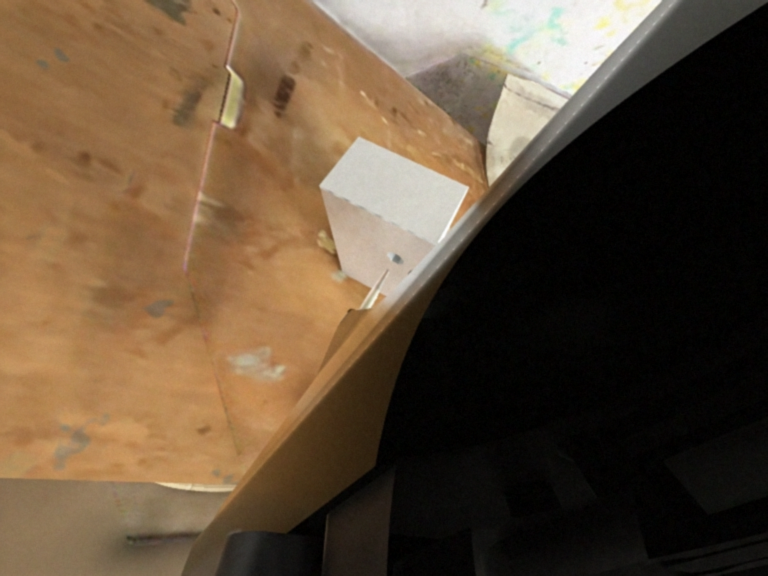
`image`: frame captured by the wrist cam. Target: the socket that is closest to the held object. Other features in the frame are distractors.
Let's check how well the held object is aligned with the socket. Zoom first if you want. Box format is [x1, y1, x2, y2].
[340, 230, 440, 330]
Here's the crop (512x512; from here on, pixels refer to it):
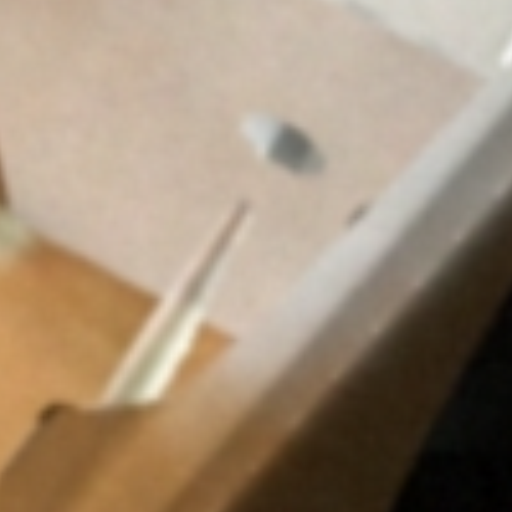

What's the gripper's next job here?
Swing the held object's rear end 3° away from the camera, pivoting on its leading end. Then guide it straight in.

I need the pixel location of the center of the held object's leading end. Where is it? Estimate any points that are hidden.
(247,200)

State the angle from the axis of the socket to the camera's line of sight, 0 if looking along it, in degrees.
65

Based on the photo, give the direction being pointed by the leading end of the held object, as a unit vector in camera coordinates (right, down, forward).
[0.47, -0.81, 0.36]

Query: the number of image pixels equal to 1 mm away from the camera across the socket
4.4

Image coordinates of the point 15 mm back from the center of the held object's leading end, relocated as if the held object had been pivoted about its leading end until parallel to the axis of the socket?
(168,332)

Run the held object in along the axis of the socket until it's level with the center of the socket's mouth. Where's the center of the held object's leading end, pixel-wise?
(285,138)
